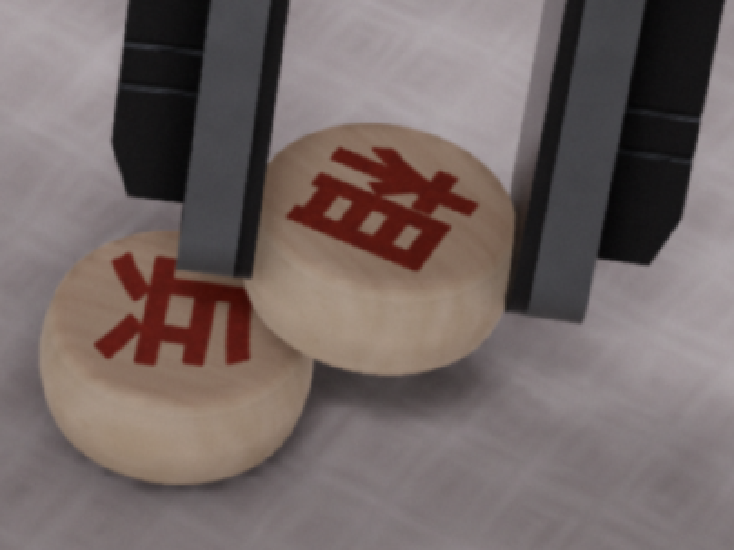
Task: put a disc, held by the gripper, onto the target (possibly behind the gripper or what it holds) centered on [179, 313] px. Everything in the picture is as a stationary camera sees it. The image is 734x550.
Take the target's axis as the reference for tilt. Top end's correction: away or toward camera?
toward
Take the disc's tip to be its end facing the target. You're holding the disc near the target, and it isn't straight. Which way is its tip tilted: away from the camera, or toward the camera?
toward
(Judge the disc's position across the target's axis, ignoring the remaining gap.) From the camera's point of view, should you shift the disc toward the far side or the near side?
The near side
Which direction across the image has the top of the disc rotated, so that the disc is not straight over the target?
Right
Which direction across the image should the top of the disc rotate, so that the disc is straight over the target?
Left
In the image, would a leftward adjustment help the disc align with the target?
Yes
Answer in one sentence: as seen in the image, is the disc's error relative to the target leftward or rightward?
Its error is rightward.
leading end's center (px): (371,292)
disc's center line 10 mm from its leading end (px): (386,209)
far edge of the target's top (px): (188,223)
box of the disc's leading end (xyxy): [241, 205, 502, 383]
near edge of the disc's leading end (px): (365,381)
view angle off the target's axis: 45°
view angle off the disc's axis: 48°
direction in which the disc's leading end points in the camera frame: [-0.08, 0.77, 0.64]
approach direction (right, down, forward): [-0.03, 0.74, 0.67]
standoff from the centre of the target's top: 0.0027 m
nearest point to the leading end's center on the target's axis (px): (181,292)
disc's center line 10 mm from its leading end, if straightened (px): (380,212)
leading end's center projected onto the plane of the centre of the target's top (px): (369,314)
